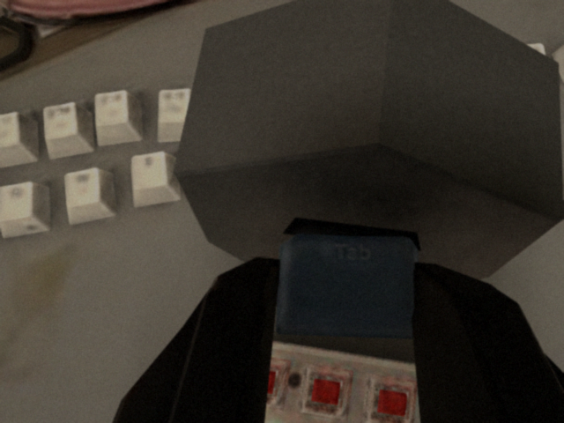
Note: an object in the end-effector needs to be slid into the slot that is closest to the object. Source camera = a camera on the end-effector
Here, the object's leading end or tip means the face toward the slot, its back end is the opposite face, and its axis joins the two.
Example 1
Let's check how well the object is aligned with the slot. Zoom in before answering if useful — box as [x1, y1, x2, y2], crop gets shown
[200, 120, 470, 390]
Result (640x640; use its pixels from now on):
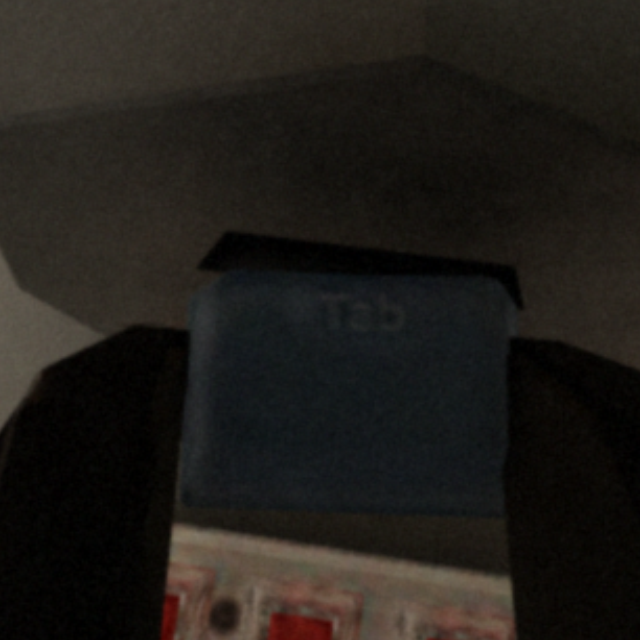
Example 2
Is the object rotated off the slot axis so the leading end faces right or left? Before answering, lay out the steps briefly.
Leading end at [356, 280]
10 mm back along its center line: [357, 400]
If it were straight, that would be at [344, 399]
The difference has a component of 12.9 px right
At about 12.73 px/mm, that's 12.9 / 12.73 = 1.0 mm
Its back end leans asin(1.0 / 10) = 6° that way, so its leading end points left
Final answer: left
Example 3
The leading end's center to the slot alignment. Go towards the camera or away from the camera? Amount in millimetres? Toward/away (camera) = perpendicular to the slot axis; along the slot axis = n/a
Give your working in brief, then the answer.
Leading end at [356, 280], slot at [363, 269]
Gap along the axis ≈ 3.2 mm
Pushed straight in, it lands at [360, 244]
Its miss has a component of 25.2 px towards the camera
Scale that way ≈ 3.89 px/mm
Offset = 25.2 / 3.89 = 6.5 mm
Final answer: away, 6.5 mm
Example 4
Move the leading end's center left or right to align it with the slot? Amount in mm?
right, 0.5 mm
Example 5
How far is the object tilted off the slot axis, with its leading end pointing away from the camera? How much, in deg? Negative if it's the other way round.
0
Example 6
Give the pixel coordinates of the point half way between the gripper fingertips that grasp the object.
[356, 358]
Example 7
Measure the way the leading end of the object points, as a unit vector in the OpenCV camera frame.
[0.04, -0.93, 0.36]
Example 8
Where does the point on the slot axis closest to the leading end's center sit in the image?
[360, 305]
